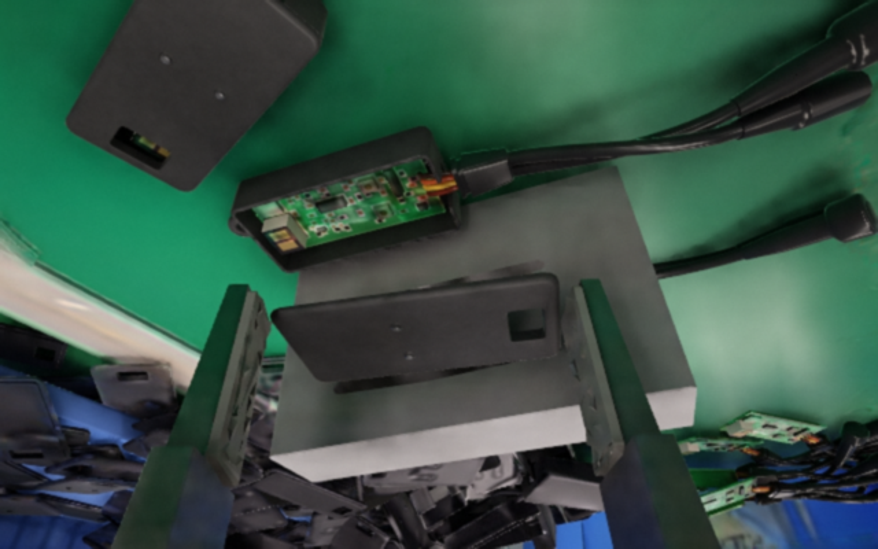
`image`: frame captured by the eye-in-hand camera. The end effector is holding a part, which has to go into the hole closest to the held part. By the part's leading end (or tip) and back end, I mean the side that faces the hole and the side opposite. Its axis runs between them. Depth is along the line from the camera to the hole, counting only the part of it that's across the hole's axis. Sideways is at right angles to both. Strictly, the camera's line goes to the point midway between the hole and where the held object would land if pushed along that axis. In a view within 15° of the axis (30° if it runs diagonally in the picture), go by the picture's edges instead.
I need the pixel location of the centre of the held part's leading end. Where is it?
(435, 369)
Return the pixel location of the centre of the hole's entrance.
(441, 370)
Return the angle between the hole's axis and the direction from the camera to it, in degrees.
32°
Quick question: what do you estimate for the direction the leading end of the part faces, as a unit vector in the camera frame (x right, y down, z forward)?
[0.18, 0.62, 0.76]
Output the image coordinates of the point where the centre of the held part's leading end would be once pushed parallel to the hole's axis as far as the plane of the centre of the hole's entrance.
(443, 379)
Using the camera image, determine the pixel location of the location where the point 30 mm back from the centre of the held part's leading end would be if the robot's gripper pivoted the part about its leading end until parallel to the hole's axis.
(393, 312)
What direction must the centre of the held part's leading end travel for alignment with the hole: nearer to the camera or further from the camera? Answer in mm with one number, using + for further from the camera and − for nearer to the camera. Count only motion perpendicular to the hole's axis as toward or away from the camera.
2.9
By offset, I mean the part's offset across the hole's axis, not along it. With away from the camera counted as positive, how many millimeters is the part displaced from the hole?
-2.9 mm
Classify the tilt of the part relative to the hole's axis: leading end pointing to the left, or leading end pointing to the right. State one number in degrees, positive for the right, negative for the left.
-8
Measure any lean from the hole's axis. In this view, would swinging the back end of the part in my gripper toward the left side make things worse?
No
